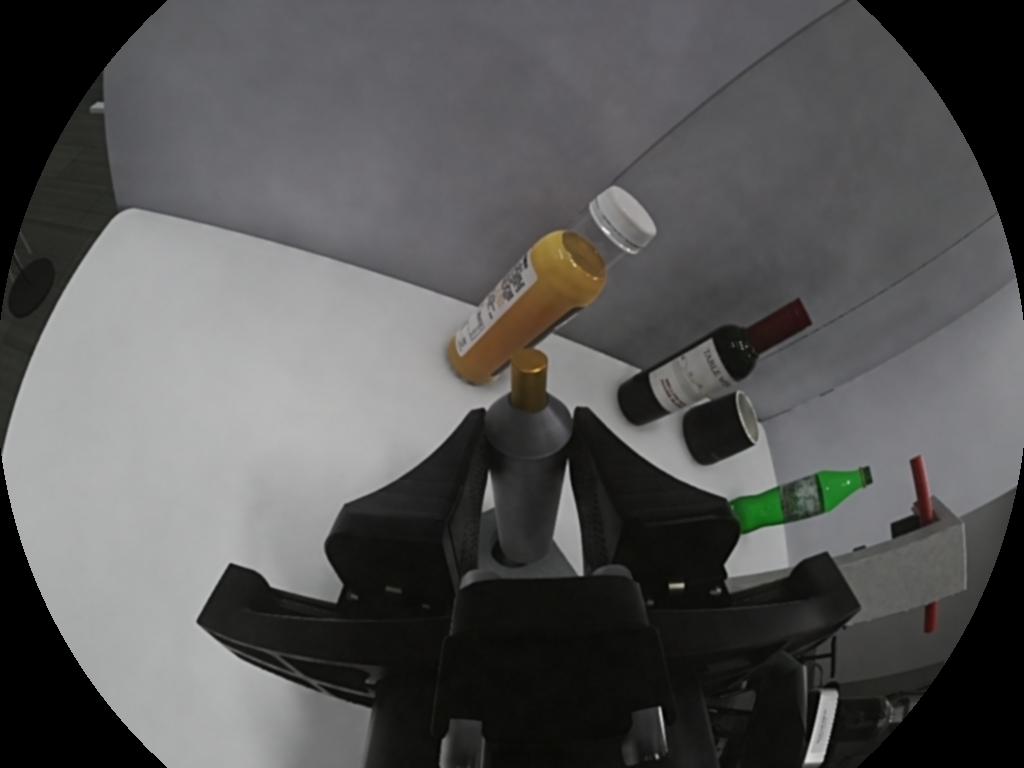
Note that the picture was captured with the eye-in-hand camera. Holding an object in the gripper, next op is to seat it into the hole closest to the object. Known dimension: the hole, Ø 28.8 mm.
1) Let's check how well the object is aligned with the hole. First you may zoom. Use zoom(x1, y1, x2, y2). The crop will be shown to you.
zoom(420, 390, 640, 610)
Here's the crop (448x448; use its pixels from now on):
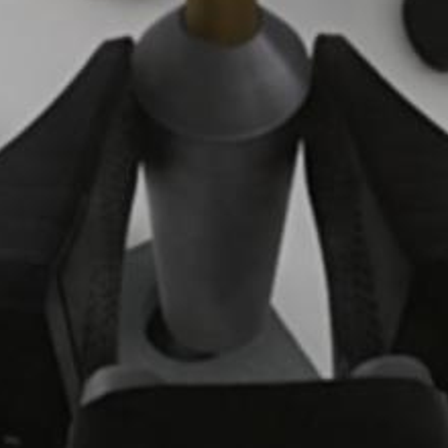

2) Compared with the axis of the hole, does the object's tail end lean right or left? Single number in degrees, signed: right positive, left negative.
0

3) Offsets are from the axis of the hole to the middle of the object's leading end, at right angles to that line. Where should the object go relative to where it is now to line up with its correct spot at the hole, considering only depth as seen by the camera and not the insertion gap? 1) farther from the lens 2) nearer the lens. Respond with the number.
1

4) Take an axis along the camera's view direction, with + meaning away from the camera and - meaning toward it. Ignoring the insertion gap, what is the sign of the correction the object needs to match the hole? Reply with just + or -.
+

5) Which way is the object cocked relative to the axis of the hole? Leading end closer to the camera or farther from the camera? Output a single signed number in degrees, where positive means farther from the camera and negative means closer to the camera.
-1

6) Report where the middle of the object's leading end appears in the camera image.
(215, 306)

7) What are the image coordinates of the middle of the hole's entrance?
(191, 315)

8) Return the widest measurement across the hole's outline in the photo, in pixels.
102 px

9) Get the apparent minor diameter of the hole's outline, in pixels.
92 px

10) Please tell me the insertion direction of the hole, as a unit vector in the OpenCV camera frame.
[0.02, 0.72, 0.69]

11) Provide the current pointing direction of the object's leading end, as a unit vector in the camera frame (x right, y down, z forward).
[0.02, 0.73, 0.68]

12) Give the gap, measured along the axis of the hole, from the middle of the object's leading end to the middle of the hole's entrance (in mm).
14 mm

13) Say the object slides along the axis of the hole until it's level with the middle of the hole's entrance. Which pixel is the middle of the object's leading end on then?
(215, 323)

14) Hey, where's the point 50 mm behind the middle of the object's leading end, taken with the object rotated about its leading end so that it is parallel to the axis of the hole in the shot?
(217, 220)

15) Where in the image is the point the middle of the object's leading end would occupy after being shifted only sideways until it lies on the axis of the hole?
(190, 297)

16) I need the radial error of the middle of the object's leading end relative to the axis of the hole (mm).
7 mm
